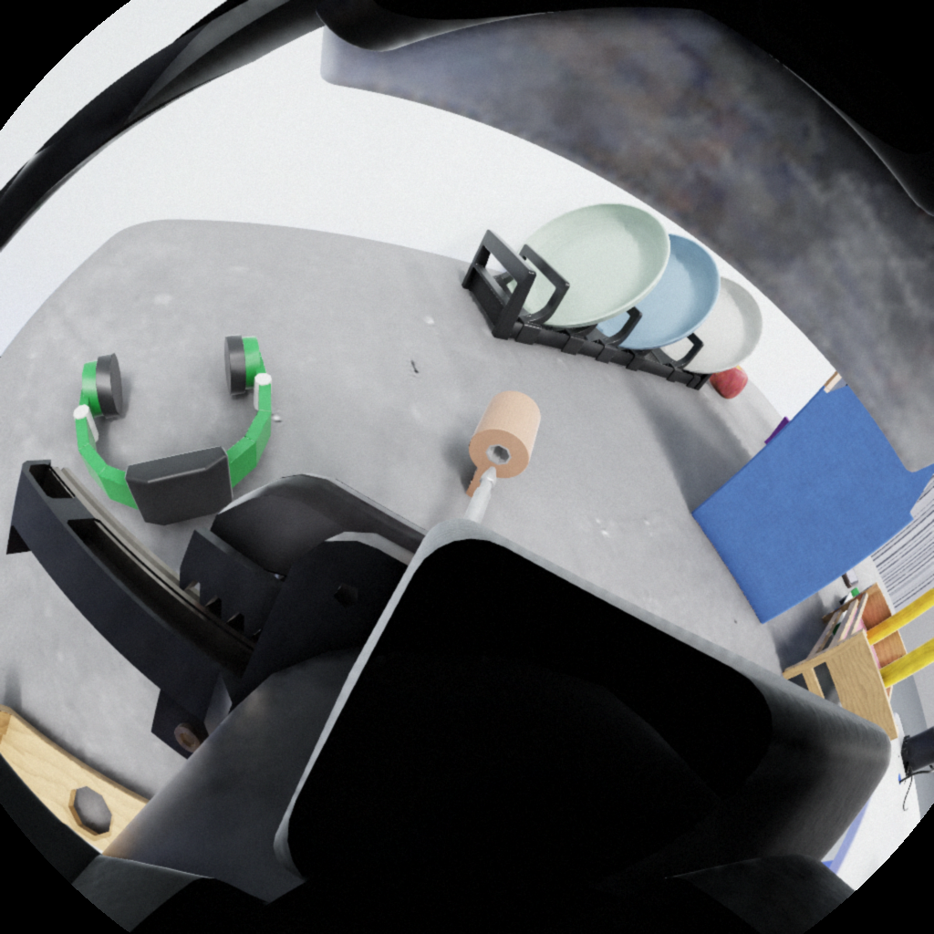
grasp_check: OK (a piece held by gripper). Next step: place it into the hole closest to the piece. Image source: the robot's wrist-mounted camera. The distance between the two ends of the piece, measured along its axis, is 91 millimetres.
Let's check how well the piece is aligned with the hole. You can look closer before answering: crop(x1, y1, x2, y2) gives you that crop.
crop(430, 400, 540, 510)
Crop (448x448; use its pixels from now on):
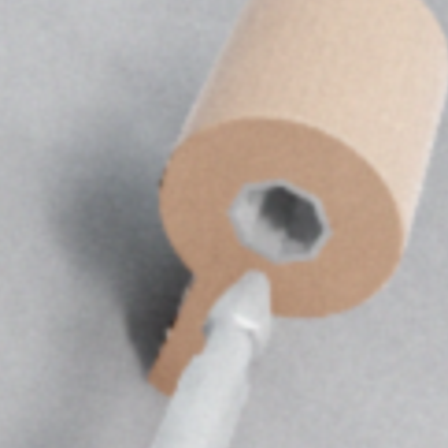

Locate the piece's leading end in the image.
[256, 278]

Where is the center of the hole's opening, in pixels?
[279, 222]

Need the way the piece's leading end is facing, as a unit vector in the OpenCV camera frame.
[0.30, -0.62, 0.72]

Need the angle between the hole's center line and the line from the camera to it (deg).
40.1

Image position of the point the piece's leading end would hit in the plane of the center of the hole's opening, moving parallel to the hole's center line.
[283, 207]

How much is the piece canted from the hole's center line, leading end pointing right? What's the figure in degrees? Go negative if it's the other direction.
0.5

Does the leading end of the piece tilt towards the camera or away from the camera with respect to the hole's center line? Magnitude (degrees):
0.2° towards

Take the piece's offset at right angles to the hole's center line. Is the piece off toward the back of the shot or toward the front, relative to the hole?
Toward the front

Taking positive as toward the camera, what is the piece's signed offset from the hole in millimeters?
+2.5 mm
